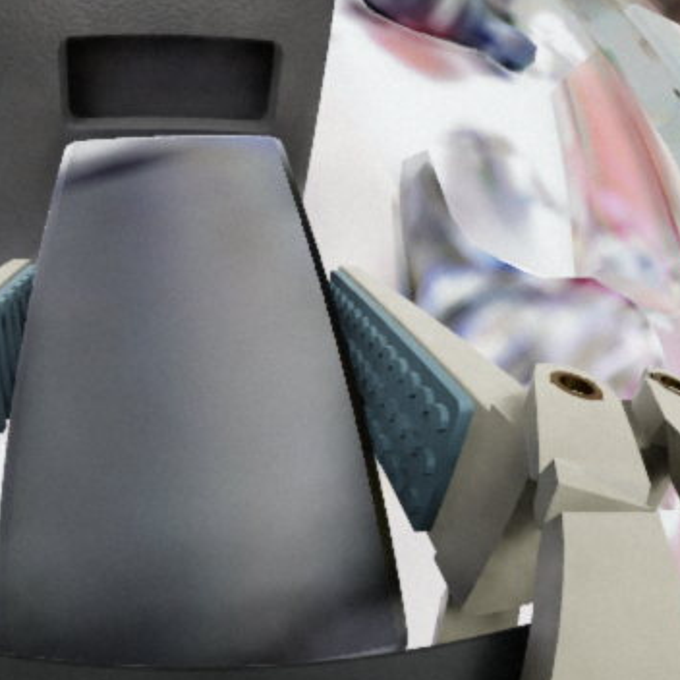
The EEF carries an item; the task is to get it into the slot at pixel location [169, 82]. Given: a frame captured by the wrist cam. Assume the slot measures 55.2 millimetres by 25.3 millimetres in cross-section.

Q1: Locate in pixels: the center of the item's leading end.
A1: (173, 171)

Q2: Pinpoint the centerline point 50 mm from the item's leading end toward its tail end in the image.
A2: (181, 319)

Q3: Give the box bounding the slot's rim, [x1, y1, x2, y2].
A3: [57, 37, 284, 133]

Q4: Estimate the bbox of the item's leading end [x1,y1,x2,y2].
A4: [67, 134, 278, 210]

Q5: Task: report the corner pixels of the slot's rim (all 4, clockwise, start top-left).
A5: (57, 37), (284, 42), (273, 133), (62, 130)

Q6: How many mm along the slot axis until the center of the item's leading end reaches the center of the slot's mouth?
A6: Unclear when looking along the axis: roughly 0 to 12 mm. A side view would help.

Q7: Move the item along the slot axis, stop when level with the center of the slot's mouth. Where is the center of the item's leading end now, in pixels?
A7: (173, 165)

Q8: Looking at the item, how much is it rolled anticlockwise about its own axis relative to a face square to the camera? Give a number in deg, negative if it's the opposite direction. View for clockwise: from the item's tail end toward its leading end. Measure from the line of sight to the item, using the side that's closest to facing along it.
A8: -2

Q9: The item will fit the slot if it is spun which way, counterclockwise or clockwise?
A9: clockwise

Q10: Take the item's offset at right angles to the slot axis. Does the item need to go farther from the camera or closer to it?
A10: Closer to the camera, by 23.2 mm.

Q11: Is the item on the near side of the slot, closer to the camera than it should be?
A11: No

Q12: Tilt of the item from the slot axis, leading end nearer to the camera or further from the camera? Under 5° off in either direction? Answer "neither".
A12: nearer

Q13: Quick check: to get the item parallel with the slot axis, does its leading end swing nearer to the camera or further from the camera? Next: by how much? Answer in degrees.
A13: further, 12°

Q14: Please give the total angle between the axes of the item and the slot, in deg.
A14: 12°
